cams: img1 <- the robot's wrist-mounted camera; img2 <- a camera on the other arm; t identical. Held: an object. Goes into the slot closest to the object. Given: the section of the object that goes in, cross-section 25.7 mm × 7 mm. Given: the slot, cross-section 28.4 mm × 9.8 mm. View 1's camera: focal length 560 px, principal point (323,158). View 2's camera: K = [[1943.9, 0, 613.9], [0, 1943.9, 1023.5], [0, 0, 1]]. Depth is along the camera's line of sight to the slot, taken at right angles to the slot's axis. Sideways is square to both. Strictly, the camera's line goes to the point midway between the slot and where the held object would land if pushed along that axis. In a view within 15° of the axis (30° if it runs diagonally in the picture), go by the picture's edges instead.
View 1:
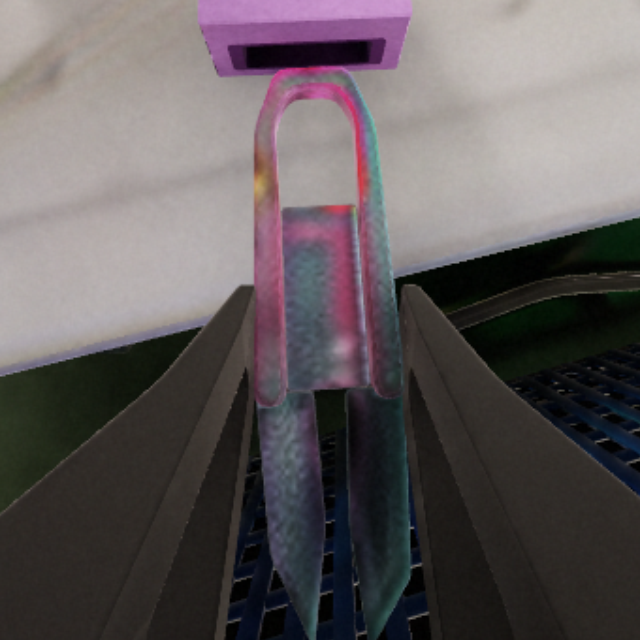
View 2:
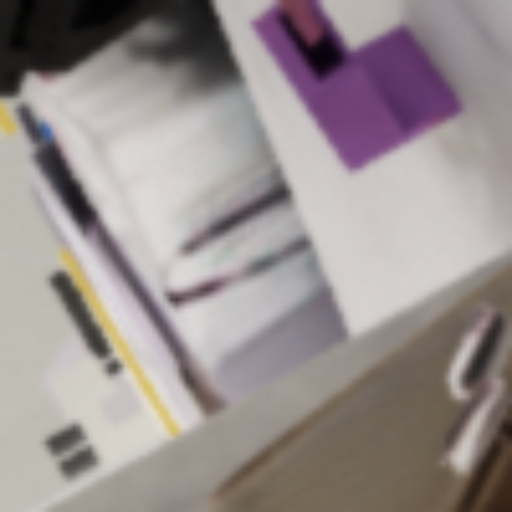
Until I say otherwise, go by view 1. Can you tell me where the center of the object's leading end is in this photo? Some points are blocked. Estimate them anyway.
(311,73)

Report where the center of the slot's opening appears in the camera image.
(307,55)

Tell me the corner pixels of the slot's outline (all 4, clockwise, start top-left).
(241,46), (372,41), (368,62), (246,68)

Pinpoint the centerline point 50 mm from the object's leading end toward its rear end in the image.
(324,302)

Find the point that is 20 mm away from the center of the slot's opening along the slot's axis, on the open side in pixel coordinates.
(311,138)

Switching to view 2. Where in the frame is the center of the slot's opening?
(310,38)

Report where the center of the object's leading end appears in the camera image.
(308,26)

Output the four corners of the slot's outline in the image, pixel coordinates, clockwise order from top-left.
(280,19), (303,1), (341,57), (317,75)

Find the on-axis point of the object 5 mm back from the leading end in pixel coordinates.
(302,16)

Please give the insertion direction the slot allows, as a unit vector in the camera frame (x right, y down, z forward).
[0.28, 0.19, 0.94]

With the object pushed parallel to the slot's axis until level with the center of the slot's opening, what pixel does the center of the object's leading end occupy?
(313,33)

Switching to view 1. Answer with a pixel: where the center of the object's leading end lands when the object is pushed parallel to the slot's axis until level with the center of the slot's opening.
(310,58)
